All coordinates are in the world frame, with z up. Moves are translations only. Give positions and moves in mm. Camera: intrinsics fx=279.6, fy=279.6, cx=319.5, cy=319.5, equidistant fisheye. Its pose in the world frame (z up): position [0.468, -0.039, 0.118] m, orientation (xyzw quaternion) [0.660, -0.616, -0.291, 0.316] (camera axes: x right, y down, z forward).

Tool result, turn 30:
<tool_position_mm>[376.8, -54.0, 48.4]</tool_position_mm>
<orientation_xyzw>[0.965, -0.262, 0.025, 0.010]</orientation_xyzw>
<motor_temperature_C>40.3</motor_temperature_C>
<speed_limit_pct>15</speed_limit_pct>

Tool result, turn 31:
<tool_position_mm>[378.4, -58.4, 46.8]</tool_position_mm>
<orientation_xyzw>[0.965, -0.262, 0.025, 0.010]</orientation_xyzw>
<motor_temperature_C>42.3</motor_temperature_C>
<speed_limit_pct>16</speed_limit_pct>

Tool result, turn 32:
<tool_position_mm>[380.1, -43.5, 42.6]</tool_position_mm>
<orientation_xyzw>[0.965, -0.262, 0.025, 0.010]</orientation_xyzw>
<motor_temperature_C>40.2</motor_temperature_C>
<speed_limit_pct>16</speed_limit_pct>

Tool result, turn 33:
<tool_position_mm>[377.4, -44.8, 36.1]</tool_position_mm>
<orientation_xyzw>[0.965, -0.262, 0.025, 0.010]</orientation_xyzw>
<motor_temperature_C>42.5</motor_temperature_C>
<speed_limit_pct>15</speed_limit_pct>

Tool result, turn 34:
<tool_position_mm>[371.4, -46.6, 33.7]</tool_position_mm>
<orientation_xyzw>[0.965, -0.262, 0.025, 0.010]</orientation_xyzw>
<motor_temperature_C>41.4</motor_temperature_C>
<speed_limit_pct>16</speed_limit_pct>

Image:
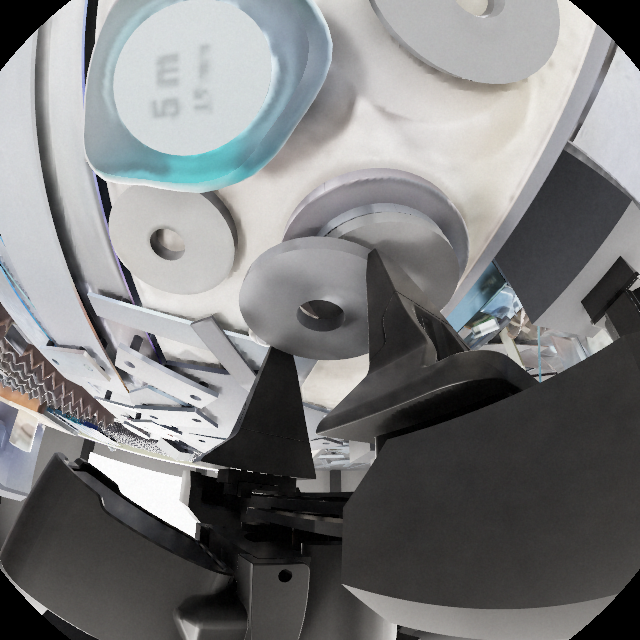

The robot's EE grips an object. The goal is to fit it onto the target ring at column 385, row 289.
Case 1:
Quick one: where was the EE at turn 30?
[376.8, -54.0, 48.4]
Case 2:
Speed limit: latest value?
16%
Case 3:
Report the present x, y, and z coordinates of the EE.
[371.4, -46.6, 33.7]
